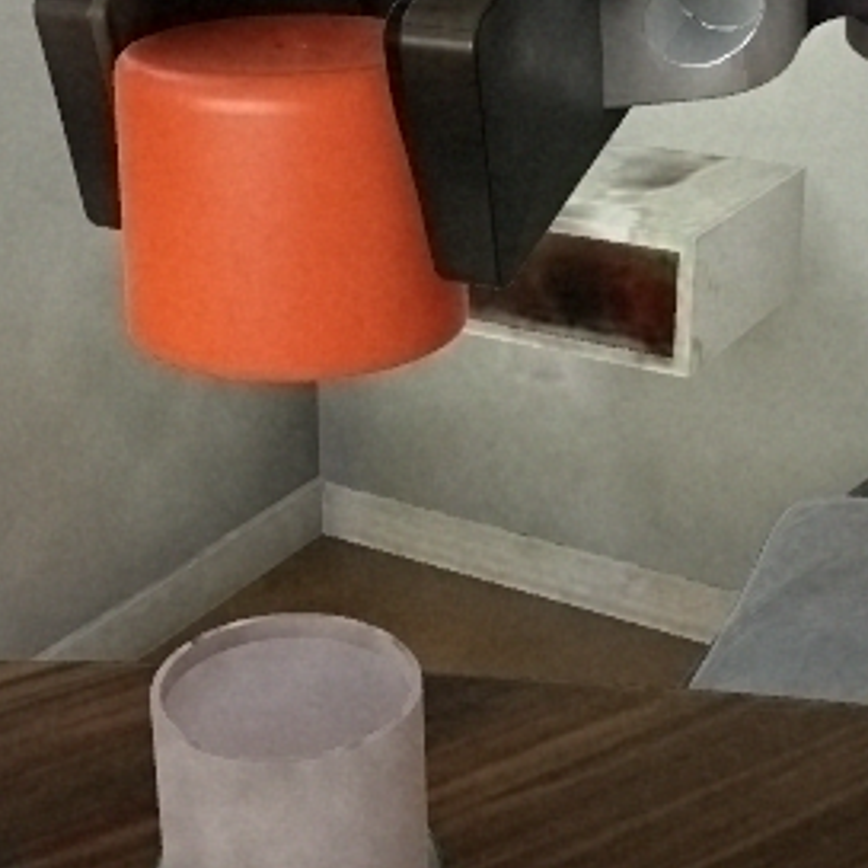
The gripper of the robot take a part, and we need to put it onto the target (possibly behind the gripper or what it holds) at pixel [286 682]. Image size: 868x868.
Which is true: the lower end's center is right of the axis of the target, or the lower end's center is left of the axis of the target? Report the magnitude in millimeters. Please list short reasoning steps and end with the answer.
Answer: Lower end at (298, 318), target at (286, 682)
Gap along the axis ≈ 34.3 mm
Pushed straight on, it lands at (318, 702)
Its miss has a component of 31.0 px right
Scale that way ≈ 11.82 px/mm
Offset = 31.0 / 11.82 = 2.6 mm
Answer: Right, 2.6 mm
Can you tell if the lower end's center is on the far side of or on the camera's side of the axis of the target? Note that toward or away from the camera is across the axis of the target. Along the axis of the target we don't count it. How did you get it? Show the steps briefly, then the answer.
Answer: Lower end at (298, 318), target at (286, 682)
Gap along the axis ≈ 34.3 mm
Pushed straight on, it lands at (318, 702)
Its miss has a component of 22.2 px towards the camera
Scale that way ≈ 6.52 px/mm
Offset = 22.2 / 6.52 = 3.4 mm
Answer: Camera's side
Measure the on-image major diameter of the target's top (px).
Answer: 272 px
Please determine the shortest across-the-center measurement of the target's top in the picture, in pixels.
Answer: 148 px
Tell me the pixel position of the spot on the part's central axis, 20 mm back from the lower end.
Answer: (290, 64)
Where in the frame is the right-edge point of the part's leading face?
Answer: (466, 311)
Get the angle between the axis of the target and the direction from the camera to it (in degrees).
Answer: 58°
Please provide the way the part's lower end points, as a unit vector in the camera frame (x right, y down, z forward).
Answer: [0.02, 0.95, 0.31]
